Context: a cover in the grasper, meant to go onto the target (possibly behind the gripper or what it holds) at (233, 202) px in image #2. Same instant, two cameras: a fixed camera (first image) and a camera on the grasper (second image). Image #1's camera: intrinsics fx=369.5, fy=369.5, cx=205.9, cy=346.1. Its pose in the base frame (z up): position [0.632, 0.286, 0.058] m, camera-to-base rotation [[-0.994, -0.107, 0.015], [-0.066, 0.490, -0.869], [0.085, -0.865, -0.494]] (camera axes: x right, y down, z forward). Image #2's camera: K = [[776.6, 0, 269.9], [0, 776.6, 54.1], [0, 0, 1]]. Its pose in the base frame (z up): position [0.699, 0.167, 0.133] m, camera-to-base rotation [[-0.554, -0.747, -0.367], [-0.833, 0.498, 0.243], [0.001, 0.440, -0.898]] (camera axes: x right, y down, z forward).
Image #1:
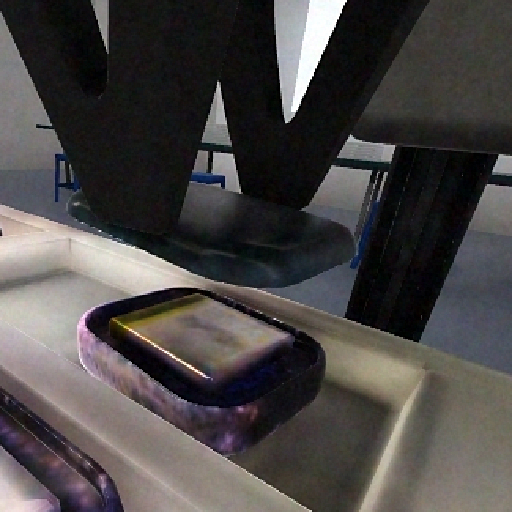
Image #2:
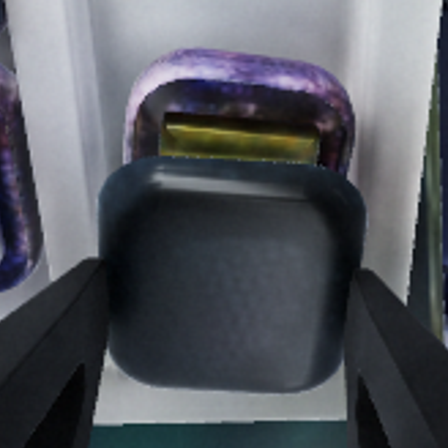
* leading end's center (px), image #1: (212, 228)
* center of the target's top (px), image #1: (202, 324)
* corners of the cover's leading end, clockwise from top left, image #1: (42, 205), (191, 193), (374, 250), (257, 303)
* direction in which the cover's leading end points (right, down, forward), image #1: [-0.13, 0.84, 0.53]
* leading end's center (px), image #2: (229, 281)
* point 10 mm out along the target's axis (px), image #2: (231, 240)
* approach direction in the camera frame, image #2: [0.00, -0.44, 0.90]
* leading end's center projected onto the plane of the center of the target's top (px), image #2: (234, 202)
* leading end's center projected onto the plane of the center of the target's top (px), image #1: (203, 324)
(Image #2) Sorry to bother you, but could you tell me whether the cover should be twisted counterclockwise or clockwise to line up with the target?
Clockwise
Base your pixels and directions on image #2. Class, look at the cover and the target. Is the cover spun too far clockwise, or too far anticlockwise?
anticlockwise
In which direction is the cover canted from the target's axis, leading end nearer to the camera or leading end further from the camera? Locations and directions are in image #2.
nearer
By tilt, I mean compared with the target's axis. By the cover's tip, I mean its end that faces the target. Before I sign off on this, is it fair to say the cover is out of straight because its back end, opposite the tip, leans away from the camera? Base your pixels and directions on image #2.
Yes
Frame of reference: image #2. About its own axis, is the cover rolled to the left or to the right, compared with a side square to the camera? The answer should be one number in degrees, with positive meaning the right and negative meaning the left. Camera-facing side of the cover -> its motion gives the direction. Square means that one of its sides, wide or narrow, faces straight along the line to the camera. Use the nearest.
-1
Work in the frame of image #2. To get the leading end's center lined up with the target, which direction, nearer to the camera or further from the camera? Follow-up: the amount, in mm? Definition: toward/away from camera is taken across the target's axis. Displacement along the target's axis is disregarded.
0.1 mm nearer
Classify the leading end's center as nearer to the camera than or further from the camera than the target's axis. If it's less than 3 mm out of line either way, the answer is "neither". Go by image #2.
neither
